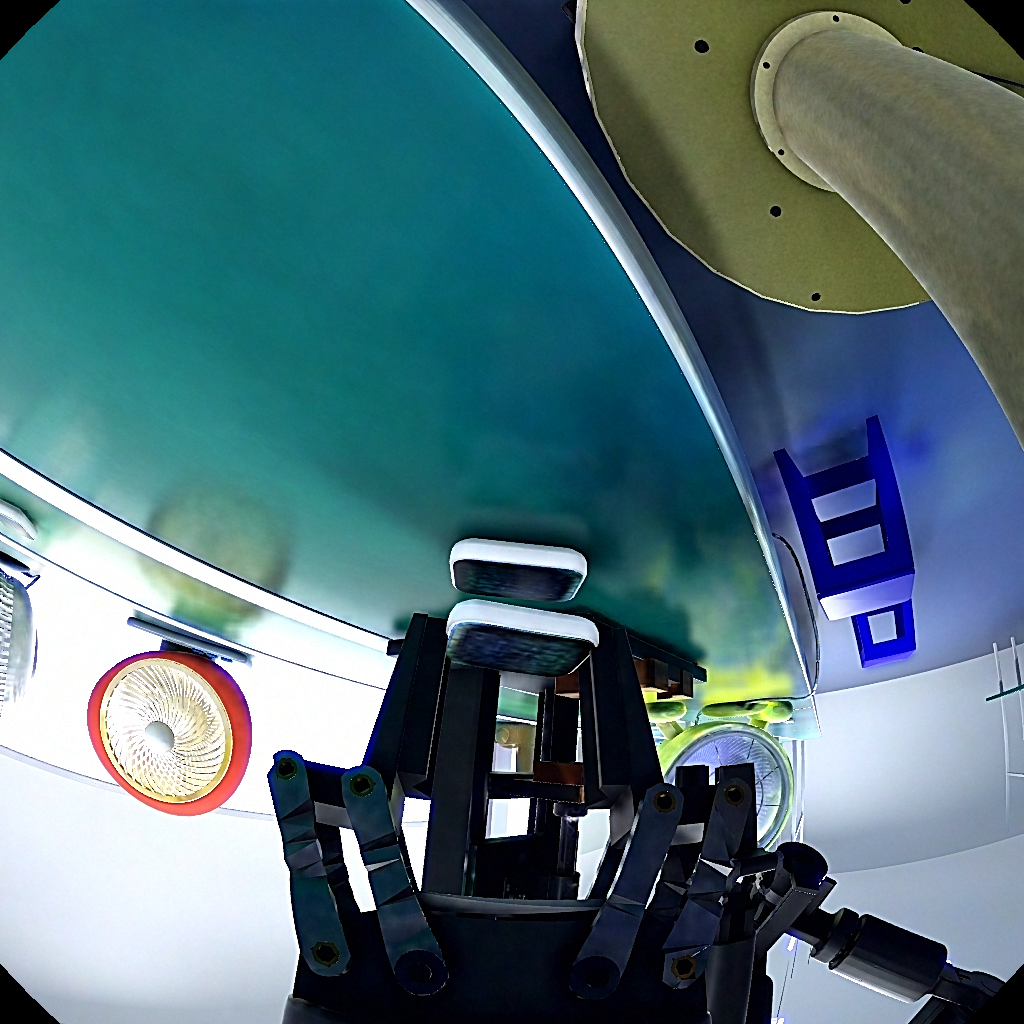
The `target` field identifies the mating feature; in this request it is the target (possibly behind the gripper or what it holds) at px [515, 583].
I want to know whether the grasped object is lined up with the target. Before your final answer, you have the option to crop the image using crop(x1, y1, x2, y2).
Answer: crop(380, 470, 640, 730)
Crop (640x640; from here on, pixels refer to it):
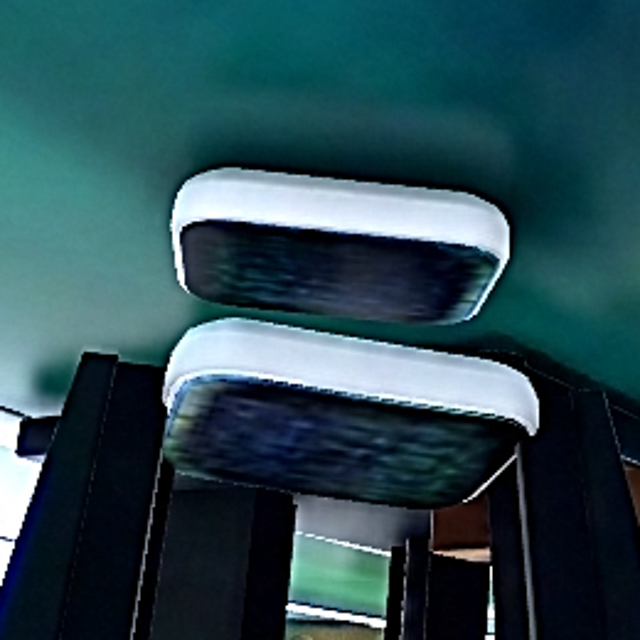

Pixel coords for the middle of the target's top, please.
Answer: (334, 280)

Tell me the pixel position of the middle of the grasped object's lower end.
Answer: (340, 381)

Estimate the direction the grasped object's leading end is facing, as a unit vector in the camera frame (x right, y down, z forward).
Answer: [0.06, -0.76, 0.64]

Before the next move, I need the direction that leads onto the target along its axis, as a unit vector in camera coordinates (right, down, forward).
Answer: [0.08, -0.87, 0.49]

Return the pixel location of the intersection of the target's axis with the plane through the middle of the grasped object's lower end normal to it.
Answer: (324, 393)

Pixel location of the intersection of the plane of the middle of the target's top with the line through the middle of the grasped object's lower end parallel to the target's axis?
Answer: (349, 264)

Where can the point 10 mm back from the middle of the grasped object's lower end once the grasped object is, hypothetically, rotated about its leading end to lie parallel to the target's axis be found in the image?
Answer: (334, 452)

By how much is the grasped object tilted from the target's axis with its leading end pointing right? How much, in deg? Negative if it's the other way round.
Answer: -1

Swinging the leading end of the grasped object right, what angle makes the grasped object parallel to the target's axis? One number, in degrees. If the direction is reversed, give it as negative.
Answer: 1

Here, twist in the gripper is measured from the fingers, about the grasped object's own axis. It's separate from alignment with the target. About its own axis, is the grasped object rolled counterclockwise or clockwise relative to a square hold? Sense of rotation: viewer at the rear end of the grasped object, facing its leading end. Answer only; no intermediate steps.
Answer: clockwise

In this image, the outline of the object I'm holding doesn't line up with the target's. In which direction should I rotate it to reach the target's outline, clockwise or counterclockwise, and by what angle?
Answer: Counterclockwise, 9°.

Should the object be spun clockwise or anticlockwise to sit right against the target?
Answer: anticlockwise

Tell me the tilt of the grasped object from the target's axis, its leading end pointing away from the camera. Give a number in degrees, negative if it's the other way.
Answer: 11

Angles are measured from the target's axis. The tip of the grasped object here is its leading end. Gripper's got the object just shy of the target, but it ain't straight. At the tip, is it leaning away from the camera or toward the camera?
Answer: Away

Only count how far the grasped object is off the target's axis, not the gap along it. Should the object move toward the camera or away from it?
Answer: away

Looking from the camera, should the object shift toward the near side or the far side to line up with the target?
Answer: Far side

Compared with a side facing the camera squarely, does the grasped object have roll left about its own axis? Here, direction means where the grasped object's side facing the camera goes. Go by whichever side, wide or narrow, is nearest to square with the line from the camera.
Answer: no
